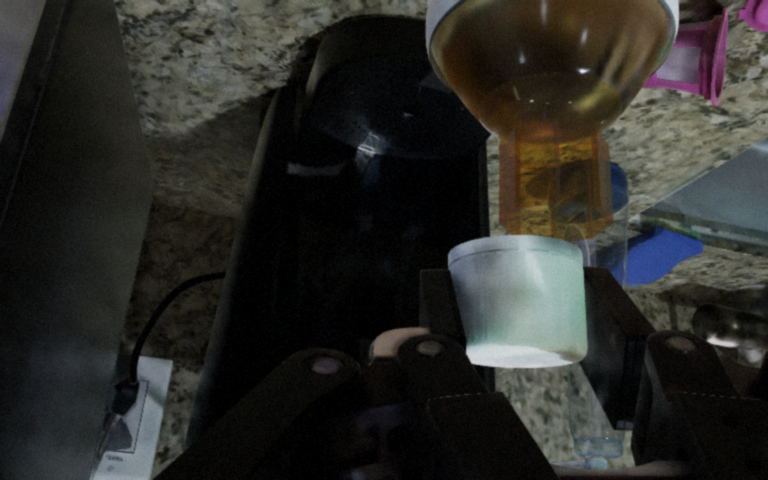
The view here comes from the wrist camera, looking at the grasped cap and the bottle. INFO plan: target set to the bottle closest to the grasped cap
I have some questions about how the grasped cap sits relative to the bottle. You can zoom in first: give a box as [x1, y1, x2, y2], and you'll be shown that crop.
[360, 60, 670, 370]
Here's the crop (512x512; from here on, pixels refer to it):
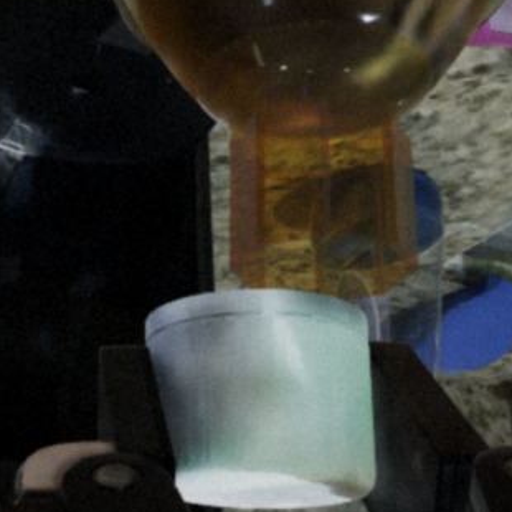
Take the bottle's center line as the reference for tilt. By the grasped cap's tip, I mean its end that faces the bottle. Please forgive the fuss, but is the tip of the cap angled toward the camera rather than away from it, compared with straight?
Yes
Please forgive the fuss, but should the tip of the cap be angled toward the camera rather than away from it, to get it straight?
No
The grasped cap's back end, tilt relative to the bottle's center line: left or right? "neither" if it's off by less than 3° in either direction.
neither
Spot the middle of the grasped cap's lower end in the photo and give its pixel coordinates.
(253, 323)
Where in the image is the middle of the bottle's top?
(322, 270)
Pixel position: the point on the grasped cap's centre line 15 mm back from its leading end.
(255, 424)
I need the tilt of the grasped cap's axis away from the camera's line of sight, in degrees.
72
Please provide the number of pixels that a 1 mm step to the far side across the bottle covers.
2.7
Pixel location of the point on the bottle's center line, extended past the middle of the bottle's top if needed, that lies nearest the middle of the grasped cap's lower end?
(324, 322)
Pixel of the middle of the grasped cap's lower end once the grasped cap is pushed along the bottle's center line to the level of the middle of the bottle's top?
(253, 271)
